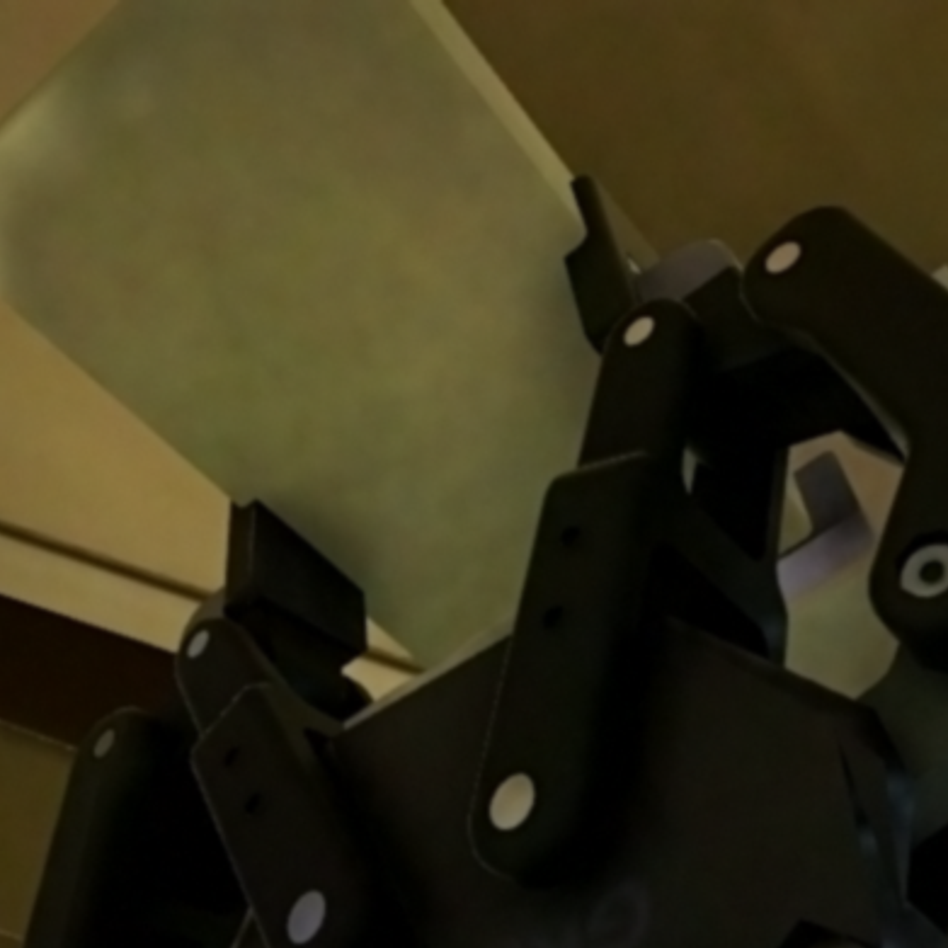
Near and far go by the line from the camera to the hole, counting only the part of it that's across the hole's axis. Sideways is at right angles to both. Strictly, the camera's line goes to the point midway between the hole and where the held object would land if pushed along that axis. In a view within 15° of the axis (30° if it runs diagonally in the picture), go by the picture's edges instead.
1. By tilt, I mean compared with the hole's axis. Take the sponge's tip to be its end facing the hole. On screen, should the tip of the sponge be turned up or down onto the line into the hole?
up

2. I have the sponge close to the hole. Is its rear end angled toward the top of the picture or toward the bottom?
Top

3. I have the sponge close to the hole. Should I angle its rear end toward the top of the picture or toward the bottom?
Bottom

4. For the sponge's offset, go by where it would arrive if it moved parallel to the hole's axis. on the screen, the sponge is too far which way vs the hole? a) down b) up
a

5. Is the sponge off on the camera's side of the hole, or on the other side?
the other side

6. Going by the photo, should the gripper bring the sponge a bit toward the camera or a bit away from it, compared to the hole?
A bit toward the camera, 2 mm.

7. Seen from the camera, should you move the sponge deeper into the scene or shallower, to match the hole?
Shallower

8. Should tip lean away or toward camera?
away

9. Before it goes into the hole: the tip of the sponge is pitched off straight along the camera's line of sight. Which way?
Toward the lens

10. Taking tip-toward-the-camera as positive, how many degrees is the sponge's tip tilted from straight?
5 degrees
